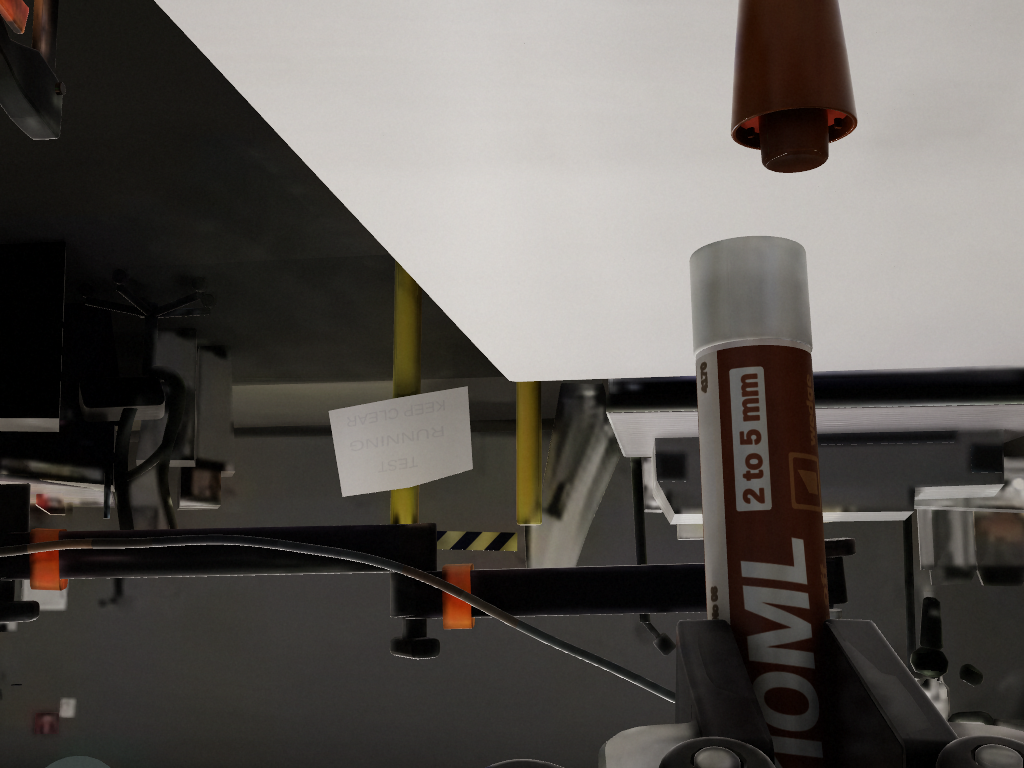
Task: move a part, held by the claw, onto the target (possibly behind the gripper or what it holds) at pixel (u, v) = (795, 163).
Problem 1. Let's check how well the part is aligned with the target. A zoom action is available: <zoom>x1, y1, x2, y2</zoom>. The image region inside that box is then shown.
<zoom>540, 110, 940, 510</zoom>
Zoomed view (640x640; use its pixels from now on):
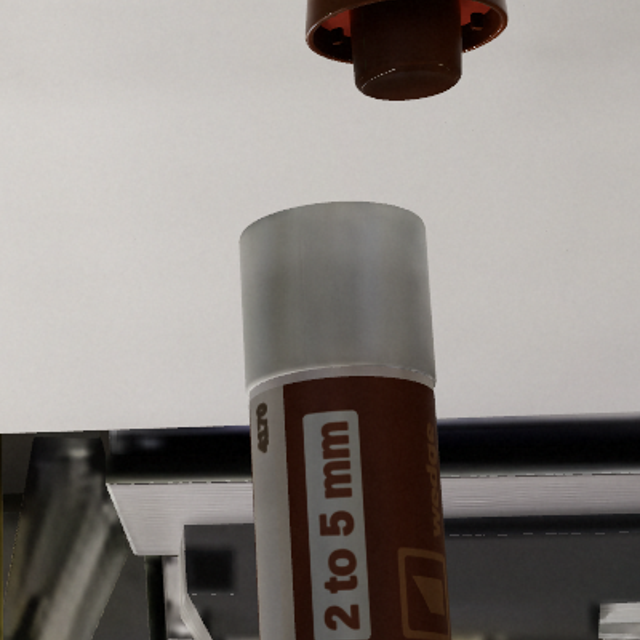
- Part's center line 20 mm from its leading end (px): (342, 432)
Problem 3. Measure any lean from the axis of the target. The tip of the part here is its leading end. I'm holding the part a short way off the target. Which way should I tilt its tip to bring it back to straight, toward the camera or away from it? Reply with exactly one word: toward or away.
toward
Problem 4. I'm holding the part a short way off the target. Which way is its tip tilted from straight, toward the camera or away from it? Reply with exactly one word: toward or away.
away
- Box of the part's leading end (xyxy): [239, 199, 425, 263]
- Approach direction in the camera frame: [-0.01, -0.99, 0.15]
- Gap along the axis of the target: 13.1 mm
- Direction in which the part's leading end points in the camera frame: [-0.01, -0.97, 0.24]
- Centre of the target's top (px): (408, 86)
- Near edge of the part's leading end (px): (327, 200)
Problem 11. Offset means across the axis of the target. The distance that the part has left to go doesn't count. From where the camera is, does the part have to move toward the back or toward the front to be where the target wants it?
front
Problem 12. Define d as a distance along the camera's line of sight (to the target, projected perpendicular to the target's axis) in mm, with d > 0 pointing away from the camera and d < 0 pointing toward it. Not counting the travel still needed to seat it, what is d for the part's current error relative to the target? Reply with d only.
3.1
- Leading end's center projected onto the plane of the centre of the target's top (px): (325, 103)
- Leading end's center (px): (331, 232)
